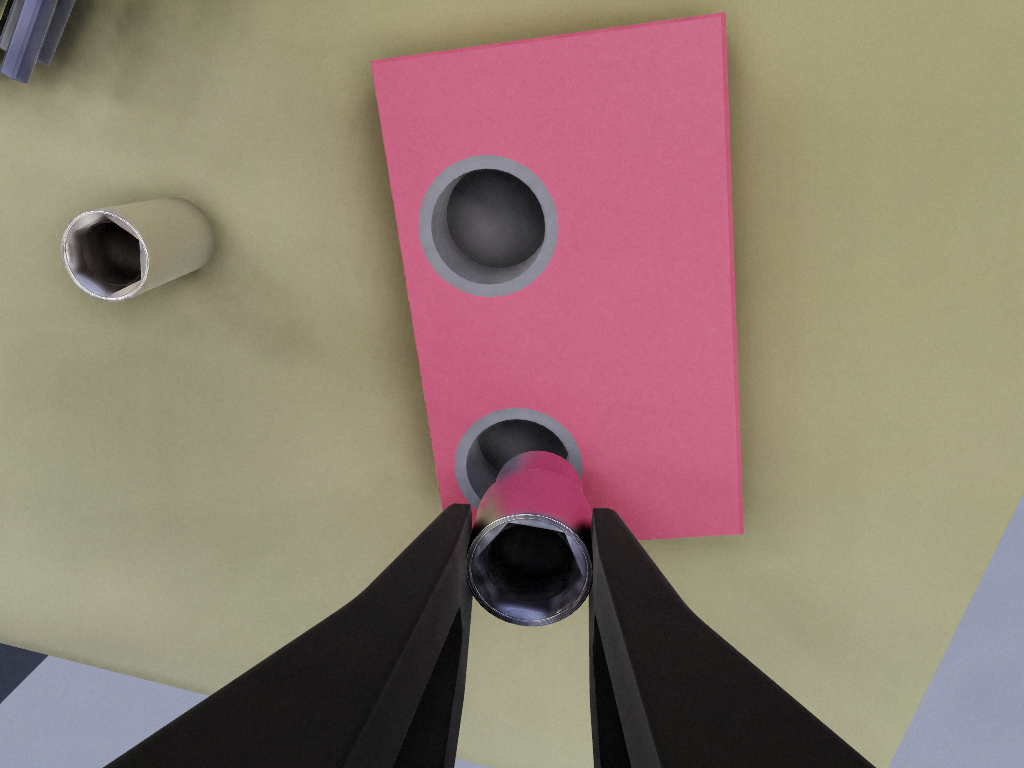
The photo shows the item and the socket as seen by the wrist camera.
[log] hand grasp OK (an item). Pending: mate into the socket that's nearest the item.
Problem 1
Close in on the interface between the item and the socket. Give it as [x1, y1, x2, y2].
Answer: [400, 340, 670, 610]
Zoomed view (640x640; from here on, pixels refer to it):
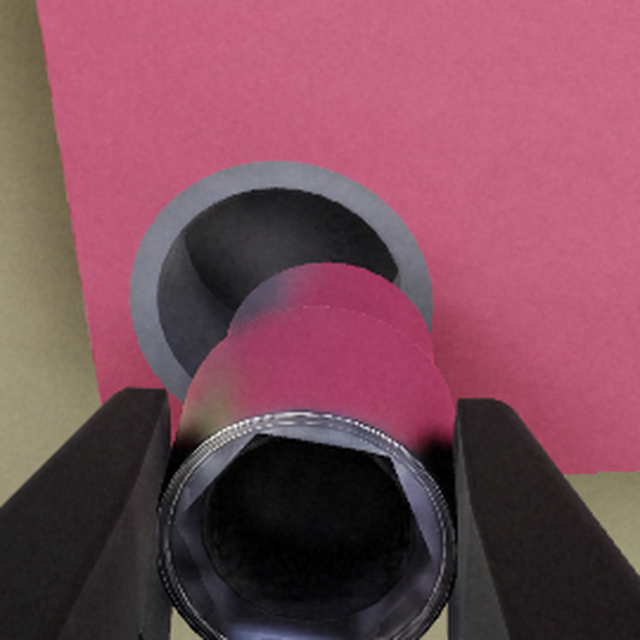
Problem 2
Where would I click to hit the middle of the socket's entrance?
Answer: [280, 304]
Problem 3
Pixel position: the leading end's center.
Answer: [329, 356]
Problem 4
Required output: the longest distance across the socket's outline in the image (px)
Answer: 248 px
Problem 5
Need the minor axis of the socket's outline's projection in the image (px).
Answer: 226 px
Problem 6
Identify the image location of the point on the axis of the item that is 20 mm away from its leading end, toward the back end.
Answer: [310, 506]
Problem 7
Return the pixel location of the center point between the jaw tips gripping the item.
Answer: [312, 474]
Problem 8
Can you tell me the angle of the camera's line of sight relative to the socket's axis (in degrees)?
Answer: 25°
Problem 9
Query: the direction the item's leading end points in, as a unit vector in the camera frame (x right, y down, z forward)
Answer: [0.09, -0.31, 0.95]
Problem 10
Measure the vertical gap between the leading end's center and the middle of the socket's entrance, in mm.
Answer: 8.3 mm
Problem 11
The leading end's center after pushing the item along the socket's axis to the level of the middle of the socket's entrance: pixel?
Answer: [335, 307]
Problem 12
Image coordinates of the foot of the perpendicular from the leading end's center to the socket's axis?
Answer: [270, 353]
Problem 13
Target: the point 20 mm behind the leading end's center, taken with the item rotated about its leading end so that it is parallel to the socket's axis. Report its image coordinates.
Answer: [309, 505]
